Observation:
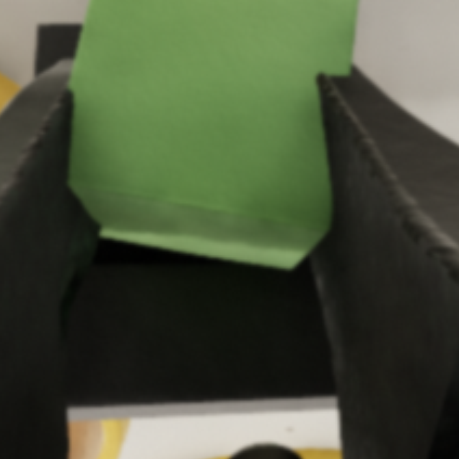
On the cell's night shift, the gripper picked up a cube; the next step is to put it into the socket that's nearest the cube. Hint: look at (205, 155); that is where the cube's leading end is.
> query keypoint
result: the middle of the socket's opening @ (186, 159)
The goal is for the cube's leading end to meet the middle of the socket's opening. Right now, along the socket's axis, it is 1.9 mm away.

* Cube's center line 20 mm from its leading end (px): (205, 115)

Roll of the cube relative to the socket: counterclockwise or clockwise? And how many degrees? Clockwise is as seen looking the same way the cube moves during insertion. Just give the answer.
11.2° clockwise

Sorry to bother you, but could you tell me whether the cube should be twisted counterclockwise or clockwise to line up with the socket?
Counterclockwise
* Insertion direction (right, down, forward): [-0.05, 0.39, 0.92]

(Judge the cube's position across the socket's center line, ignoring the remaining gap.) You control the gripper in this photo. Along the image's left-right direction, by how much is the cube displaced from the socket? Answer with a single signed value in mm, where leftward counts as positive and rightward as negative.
-3.2 mm
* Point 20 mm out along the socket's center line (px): (185, 107)
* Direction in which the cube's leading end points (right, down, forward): [-0.04, 0.30, 0.95]

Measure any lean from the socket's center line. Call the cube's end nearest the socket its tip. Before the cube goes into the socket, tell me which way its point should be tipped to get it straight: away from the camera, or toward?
Toward

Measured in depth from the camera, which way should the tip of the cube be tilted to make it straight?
Toward the camera
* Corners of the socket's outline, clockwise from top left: (79, 67), (287, 64), (304, 260), (70, 267)

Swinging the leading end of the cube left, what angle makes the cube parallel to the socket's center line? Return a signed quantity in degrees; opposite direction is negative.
+0.7

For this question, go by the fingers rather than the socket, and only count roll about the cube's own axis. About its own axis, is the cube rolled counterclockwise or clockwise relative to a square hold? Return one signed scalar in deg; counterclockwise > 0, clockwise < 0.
-11.0
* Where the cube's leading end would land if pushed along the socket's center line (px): (204, 160)
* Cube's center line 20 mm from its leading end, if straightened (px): (206, 102)
